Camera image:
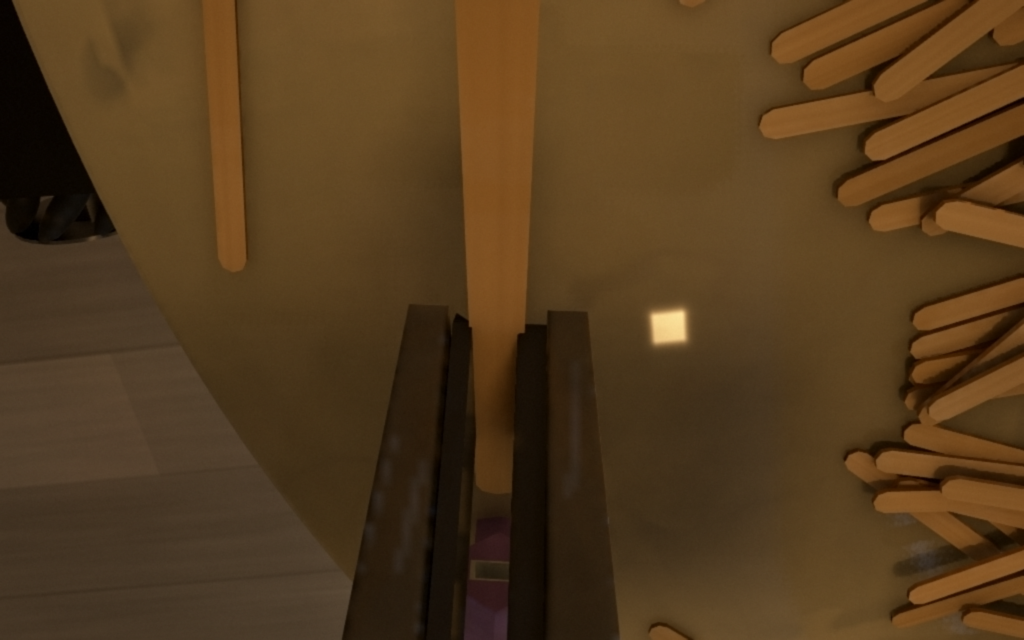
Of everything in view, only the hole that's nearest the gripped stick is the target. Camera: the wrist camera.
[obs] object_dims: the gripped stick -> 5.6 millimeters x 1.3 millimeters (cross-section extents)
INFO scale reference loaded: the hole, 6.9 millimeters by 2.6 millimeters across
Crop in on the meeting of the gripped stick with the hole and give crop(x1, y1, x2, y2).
crop(310, 320, 600, 610)
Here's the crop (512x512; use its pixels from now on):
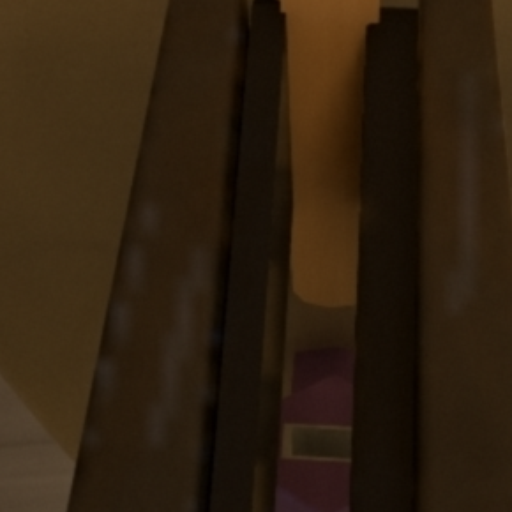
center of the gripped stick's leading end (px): [330, 299]
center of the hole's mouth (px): [330, 443]
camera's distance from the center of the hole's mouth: 14.6 cm
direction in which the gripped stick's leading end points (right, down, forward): [-0.01, 0.56, 0.83]
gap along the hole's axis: 20 mm
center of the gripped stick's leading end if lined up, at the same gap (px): [336, 334]
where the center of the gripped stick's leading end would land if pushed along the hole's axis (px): [325, 410]
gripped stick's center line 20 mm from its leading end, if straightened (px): [336, 157]
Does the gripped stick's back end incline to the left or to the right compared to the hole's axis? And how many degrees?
0.9° left
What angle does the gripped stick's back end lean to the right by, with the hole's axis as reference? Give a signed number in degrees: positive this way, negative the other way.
-0.9
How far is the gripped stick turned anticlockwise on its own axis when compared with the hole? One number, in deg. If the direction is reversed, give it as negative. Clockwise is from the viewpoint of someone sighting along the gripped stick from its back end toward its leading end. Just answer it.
-0.5
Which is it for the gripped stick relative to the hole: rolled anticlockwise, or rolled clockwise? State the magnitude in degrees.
0.5° clockwise
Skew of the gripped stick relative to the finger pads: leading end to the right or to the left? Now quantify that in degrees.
0.0°
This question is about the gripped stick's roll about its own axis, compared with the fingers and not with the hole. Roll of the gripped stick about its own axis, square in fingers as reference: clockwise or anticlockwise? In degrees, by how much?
1.2° clockwise
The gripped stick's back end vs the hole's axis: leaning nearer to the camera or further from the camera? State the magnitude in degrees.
4.8° nearer
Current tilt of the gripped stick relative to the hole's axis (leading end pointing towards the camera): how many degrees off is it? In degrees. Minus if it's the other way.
-4.8
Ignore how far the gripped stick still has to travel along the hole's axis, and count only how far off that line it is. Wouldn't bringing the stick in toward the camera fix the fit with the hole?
Yes
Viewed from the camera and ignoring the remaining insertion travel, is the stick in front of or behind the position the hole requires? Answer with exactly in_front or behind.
behind
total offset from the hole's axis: 3 mm
